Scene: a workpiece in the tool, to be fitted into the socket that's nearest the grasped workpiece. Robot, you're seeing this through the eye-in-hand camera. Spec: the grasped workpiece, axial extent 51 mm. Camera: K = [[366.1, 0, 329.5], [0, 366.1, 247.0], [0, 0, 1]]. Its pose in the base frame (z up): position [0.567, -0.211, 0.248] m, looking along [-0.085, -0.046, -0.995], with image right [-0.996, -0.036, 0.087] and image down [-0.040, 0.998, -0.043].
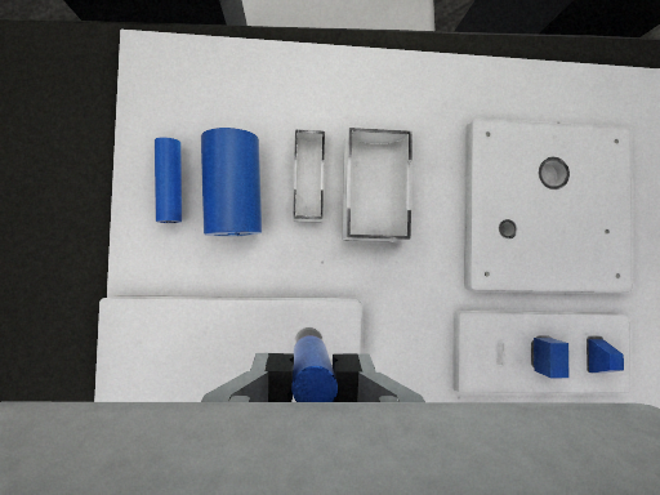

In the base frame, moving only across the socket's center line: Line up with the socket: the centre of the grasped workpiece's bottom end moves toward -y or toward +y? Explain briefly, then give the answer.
Move to the right ≈ 0.6 mm, along [-1.00, -0.04, 0.00]
Move toward the bottom of the picture ≈ 4.0 mm, along [-0.04, 1.00, 0.00]
y: 0.6 × -0.04 + 4.0 × 1.0 = 4.0 mm
Answer: +y

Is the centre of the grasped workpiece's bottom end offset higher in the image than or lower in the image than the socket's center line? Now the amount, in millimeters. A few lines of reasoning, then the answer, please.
Leading end at (310, 351), socket at (308, 341)
Gap along the axis ≈ 41.1 mm
Pushed straight in, it lands at (307, 335)
Its miss has a component of 6.8 px toward the top of the picture
Scale that way ≈ 1.7 px/mm
Offset = 6.8 / 1.7 = 4.0 mm
Answer: 4.0 mm higher

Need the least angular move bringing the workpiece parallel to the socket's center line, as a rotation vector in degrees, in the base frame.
[1, 0, 0]

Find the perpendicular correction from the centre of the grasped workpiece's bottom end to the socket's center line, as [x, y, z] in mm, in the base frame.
[-0.7, 4.0, 0.0]

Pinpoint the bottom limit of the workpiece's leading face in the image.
(310, 368)

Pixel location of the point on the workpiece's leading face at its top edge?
(310, 334)

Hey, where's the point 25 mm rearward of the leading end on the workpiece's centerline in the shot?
(311, 366)

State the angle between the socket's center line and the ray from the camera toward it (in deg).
12
